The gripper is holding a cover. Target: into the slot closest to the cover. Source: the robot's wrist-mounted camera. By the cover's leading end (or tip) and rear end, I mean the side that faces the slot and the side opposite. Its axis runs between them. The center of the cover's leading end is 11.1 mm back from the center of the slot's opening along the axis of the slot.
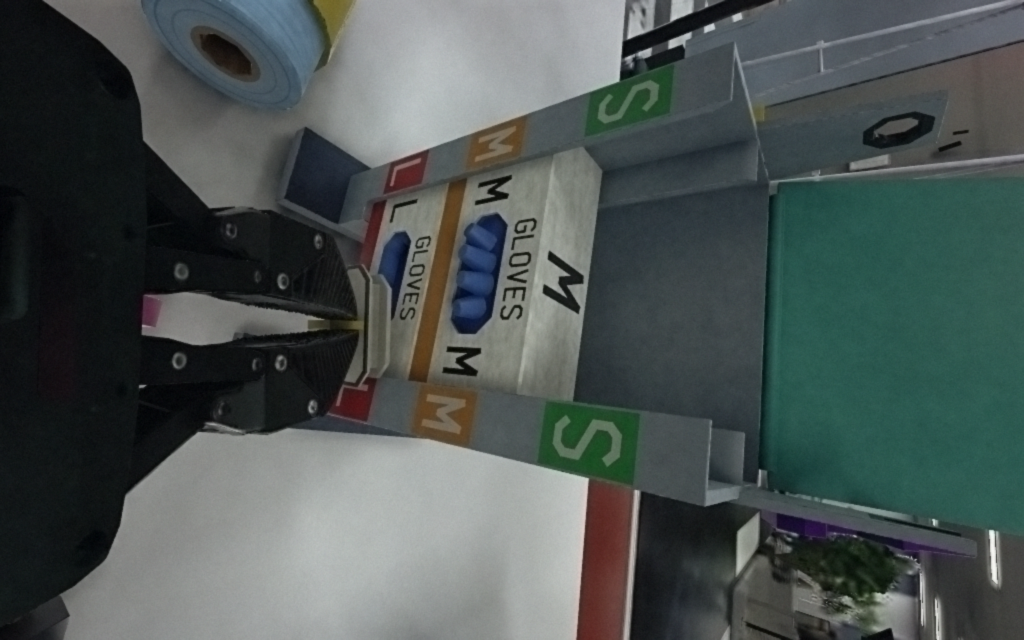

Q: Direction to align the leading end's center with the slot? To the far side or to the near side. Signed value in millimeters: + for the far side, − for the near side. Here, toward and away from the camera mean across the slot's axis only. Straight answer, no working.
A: 21.4
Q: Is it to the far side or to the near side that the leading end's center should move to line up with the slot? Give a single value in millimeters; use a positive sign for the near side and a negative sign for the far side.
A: -21.4
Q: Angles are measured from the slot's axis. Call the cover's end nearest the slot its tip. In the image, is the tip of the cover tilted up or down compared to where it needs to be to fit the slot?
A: up
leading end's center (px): (375, 326)
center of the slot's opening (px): (387, 279)
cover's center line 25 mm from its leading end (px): (326, 324)
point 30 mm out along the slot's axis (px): (338, 259)
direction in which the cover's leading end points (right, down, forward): [0.63, 0.04, 0.77]
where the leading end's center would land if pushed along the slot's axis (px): (393, 331)
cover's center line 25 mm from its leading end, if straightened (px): (329, 311)
